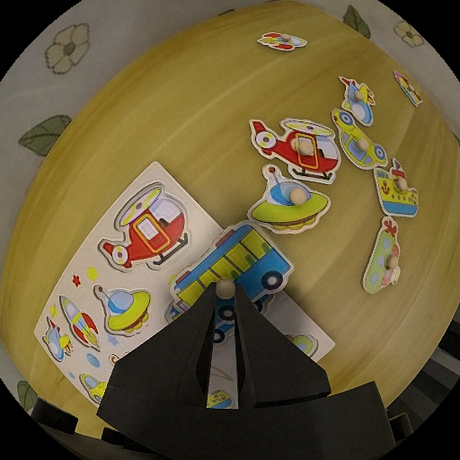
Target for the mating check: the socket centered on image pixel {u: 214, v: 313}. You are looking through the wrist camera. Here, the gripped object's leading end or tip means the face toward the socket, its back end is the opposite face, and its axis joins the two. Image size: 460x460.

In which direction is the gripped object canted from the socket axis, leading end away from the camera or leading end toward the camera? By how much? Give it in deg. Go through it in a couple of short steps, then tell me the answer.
Leading end at (226, 283)
10 mm back along its center line: (226, 291)
If it were straight, that would be at (226, 287)
The difference has a component of 4.2 px away from the camera
At about 1.64 px/mm, that's 4.2 / 1.64 = 2.6 mm
Its back end leans asin(2.6 / 10) = 15° that way, so its leading end points toward the camera
Answer: 15 degrees toward
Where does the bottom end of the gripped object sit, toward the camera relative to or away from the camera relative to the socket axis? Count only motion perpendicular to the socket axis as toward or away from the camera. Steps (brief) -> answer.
Leading end at (226, 283), socket at (214, 313)
Gap along the axis ≈ 10.2 mm
Pushed straight in, it lands at (227, 279)
Its miss has a component of 35.1 px toward the camera
Scale that way ≈ 1.34 px/mm
Offset = 35.1 / 1.34 = 26.2 mm
Answer: Toward
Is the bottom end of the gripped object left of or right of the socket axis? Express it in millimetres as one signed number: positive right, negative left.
4.9
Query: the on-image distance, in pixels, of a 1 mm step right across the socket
1.4
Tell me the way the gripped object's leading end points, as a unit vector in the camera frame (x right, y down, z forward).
[0.02, -0.23, 0.97]
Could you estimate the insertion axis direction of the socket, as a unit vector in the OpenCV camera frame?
[0.01, 0.03, 1.00]
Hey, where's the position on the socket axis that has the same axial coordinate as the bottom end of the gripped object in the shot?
(212, 319)
